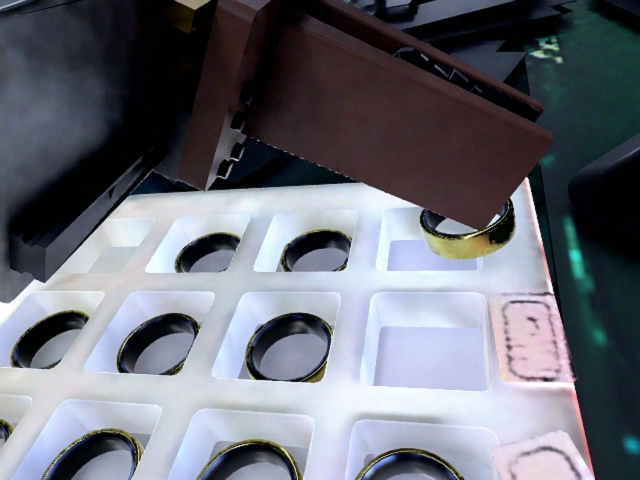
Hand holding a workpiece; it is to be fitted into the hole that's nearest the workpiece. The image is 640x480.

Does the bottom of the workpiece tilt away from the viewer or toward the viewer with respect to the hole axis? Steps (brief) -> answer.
If it were straight, the workpiece would be seen about 50° from end-on
It's seen about 54° from end-on
Its top leans 54 - 50 = 4° away from the viewer, so its bottom points toward the viewer
So: toward
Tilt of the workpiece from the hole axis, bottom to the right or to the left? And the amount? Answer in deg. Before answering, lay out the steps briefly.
Bottom at [469, 232]
10 mm back along its center line: [462, 201]
If it were straight, that would be at [469, 201]
The difference has a component of 6.4 px to the left
At about 4.14 px/mm, that's 6.4 / 4.14 = 1.5 mm
Its top leans asin(1.5 / 10) = 9° that way, so its bottom points to the right
So: 9° right
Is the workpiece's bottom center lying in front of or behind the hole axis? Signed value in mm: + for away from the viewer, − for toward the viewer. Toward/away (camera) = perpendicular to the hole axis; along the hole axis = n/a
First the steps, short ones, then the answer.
Bottom at [469, 232], hole at [429, 236]
Gap along the axis ≈ 4.8 mm
Pushed straight in, it lands at [469, 246]
Its miss has a component of 11.0 px toward the viewer
Scale that way ≈ 2.37 px/mm
Offset = 11.0 / 2.37 = 4.6 mm
So: -4.6
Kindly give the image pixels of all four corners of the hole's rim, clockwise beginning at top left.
[384, 209], [477, 205], [482, 269], [376, 270]
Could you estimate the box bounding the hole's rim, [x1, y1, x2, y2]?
[376, 205, 482, 270]
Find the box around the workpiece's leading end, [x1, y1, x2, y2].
[424, 207, 516, 261]
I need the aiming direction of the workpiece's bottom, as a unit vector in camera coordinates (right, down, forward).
[0.32, 0.79, 0.53]
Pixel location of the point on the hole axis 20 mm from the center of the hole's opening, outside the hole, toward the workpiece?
[425, 176]
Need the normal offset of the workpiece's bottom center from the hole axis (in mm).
11.5
